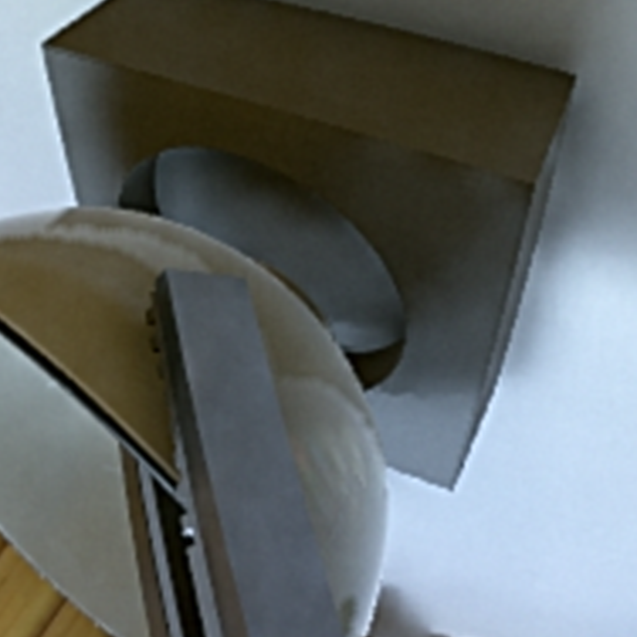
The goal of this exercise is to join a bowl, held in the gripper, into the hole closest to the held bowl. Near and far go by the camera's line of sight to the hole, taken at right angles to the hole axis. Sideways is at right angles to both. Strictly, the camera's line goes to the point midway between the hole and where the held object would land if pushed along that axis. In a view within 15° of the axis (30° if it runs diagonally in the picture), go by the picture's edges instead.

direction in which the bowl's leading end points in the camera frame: [0.54, -0.47, 0.70]
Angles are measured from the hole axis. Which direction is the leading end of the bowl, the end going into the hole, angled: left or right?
right
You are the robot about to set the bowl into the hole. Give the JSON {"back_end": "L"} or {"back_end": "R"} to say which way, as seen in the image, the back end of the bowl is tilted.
{"back_end": "L"}
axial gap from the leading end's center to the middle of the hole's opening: 11.5 mm
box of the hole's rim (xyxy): [117, 147, 405, 397]
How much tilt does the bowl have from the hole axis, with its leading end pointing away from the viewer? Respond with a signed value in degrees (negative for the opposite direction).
1
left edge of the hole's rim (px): (120, 189)
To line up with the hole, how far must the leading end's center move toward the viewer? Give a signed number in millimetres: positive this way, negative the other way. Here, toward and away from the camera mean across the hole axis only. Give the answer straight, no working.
-5.9
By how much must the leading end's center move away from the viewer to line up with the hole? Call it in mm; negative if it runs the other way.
5.9
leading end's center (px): (265, 328)
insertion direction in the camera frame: [0.43, -0.56, 0.70]
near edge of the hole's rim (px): (314, 192)
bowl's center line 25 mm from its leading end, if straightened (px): (207, 410)
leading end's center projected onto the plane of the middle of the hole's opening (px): (288, 294)
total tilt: 8 degrees
